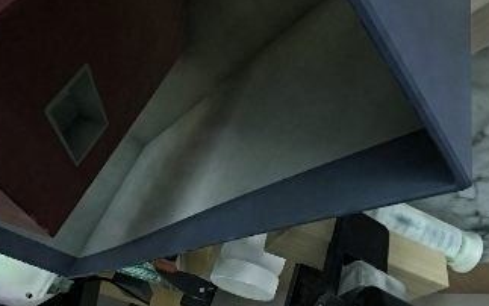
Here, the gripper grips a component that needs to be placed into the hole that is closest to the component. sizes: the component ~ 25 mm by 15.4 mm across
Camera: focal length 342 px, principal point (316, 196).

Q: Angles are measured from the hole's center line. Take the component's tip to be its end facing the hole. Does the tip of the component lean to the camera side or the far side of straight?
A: It leans to the camera side, by 12°.
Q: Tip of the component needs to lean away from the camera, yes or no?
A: Yes
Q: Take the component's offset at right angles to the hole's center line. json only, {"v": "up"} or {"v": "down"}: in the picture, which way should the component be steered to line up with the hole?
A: {"v": "up"}
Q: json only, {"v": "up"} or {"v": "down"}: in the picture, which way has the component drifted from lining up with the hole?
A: {"v": "down"}
